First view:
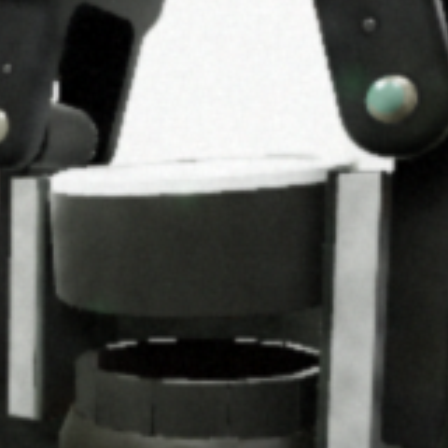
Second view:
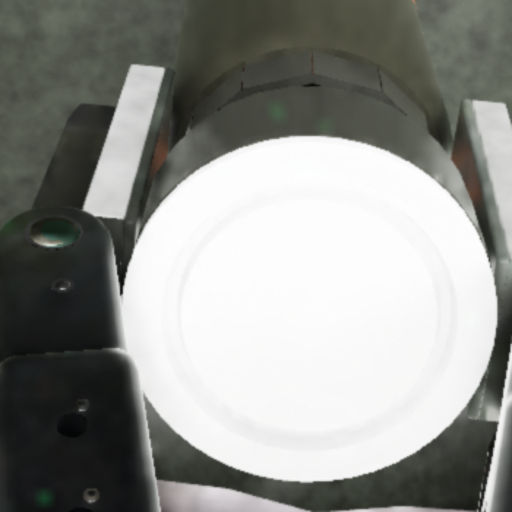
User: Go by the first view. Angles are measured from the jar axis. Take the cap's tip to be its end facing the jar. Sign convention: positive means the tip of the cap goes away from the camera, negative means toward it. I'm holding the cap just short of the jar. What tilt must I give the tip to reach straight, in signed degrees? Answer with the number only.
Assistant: -6

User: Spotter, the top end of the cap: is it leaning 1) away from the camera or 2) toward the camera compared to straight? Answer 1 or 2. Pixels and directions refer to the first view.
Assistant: 2
